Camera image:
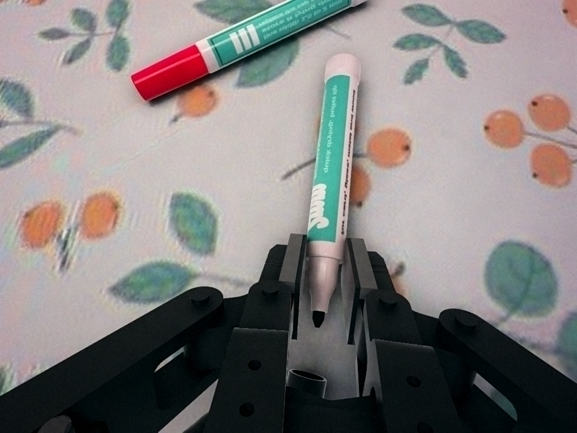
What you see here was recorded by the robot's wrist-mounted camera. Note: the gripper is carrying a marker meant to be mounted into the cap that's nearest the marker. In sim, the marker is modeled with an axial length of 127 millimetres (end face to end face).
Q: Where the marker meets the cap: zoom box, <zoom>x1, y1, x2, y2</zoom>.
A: <zoom>210, 233, 410, 433</zoom>
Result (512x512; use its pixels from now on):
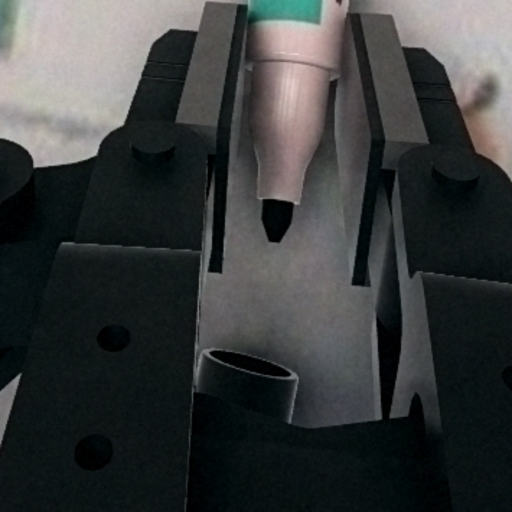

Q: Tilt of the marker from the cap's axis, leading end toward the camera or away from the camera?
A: toward

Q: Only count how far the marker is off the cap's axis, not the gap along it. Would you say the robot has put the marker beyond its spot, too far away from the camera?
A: No

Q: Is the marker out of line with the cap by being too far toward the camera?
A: Yes

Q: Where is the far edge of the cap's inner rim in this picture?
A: (251, 356)

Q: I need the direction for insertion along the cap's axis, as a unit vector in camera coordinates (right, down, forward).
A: [-0.23, 0.94, -0.27]

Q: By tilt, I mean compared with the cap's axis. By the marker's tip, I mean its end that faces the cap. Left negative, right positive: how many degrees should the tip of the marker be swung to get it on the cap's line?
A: -6°

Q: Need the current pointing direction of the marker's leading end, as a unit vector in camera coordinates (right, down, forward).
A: [-0.13, 0.93, -0.33]

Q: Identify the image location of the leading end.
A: (274, 242)

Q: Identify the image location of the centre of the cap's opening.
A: (249, 363)

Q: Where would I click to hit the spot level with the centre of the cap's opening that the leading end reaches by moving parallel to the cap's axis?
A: (247, 374)

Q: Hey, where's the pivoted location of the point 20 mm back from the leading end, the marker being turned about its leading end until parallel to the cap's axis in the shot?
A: (300, 110)

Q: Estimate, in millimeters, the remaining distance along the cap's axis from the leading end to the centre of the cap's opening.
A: 18 mm
